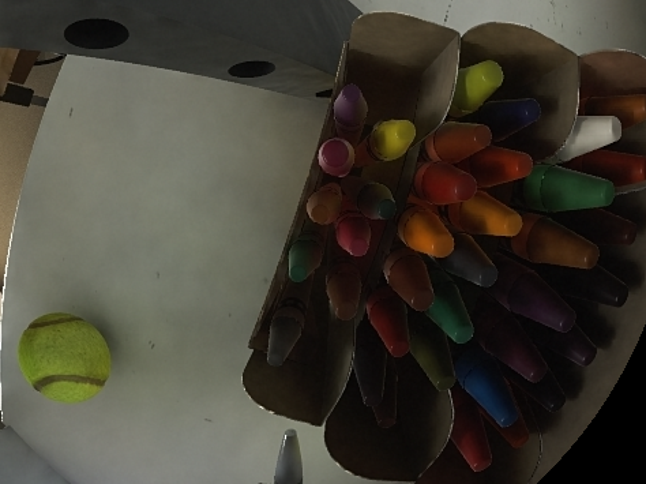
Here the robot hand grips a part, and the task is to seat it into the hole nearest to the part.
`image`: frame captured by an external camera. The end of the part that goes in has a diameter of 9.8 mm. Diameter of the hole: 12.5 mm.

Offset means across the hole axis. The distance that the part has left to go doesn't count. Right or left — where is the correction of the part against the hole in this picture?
Left
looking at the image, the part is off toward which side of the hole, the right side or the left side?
the right side
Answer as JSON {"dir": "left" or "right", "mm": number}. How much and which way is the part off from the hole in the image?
{"dir": "right", "mm": 4.8}
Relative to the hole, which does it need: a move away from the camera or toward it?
away
